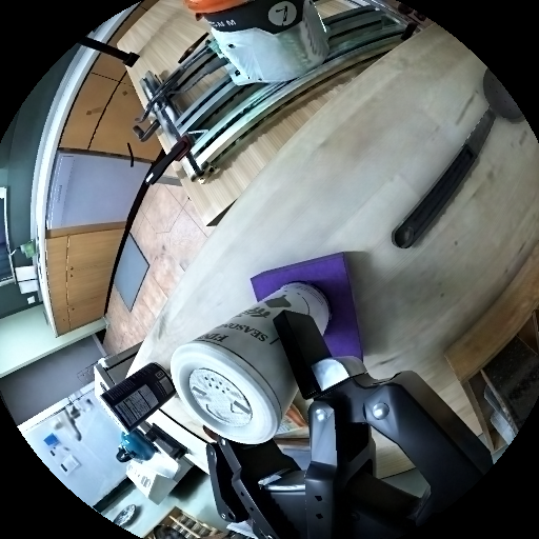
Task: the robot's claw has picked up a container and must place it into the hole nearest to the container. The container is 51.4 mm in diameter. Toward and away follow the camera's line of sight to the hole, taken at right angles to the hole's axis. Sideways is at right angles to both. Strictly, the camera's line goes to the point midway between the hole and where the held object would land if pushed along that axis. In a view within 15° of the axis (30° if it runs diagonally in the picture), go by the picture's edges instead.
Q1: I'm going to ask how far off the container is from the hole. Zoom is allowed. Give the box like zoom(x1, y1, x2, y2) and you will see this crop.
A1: zoom(170, 260, 410, 500)
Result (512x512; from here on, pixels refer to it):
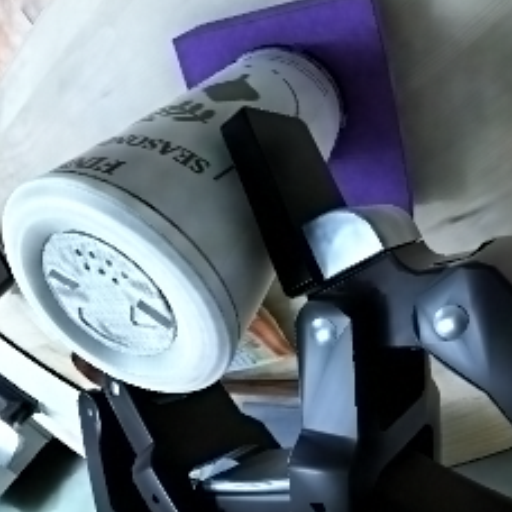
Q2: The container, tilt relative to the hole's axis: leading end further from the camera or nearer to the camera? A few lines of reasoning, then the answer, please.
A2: If it were straight, the container would be seen about 27° from end-on
It's seen about 25° from end-on
Its back end leans 27 - 25 = 2° nearer to the camera, so its leading end points further from the camera
Answer: Further
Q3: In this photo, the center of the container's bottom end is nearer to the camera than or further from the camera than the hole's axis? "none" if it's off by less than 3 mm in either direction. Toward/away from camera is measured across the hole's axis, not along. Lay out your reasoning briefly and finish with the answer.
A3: Leading end at [276, 112], hole at [280, 108]
Gap along the axis ≈ 6.5 mm
Pushed straight in, it lands at [280, 106]
Its miss has a component of 1.6 px nearer to the camera
Scale that way ≈ 2.28 px/mm
Offset = 1.6 / 2.28 = 0.7 mm
Answer: none
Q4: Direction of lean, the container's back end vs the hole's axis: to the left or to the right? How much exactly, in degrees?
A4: 4° left
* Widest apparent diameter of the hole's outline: 130 px
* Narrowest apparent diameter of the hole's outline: 118 px
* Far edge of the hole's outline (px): [251, 155]
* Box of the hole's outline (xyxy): [219, 43, 346, 165]
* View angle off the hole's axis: 26°
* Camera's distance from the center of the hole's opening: 17.4 cm
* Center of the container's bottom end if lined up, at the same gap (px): [277, 114]
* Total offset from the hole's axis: 0.8 mm
